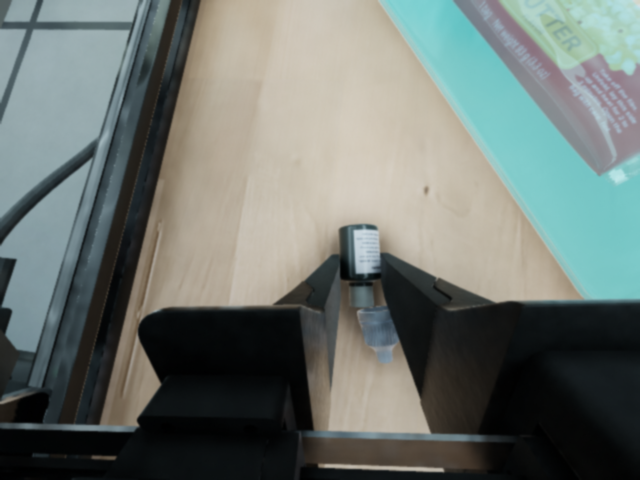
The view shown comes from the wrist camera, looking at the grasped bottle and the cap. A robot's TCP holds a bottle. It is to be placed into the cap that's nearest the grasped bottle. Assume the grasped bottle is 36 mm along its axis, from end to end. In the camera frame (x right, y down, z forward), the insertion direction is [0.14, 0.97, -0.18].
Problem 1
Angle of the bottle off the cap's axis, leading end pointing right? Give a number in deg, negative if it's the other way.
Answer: -7
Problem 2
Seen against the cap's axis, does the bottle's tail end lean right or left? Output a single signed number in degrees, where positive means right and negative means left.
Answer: 7
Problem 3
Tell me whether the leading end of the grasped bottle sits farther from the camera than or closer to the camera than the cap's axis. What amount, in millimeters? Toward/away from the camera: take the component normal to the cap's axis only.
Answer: Unclear from this view: somewhere between 6.0 mm closer and 7.0 mm farther. A closer look or another angle would help.
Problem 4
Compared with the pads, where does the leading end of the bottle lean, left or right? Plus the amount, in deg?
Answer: 0 degrees
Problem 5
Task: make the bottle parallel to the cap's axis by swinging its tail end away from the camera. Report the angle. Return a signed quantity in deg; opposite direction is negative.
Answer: 2
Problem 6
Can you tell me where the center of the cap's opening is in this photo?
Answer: (376, 309)
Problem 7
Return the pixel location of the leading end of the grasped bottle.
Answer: (361, 305)
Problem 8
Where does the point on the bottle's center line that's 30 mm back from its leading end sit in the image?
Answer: (358, 239)
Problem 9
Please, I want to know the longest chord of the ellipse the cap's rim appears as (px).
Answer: 33 px
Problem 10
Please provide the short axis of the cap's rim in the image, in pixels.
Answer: 5 px
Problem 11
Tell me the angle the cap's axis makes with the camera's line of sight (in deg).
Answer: 82 degrees
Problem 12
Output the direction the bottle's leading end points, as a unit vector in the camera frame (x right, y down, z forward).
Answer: [0.03, 0.99, -0.13]
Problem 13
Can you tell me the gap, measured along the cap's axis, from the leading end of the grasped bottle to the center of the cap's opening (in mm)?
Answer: 2.1 mm
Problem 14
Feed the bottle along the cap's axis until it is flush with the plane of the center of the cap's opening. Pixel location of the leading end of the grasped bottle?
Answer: (362, 310)
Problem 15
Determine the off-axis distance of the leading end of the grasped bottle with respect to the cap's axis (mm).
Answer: 6.2 mm
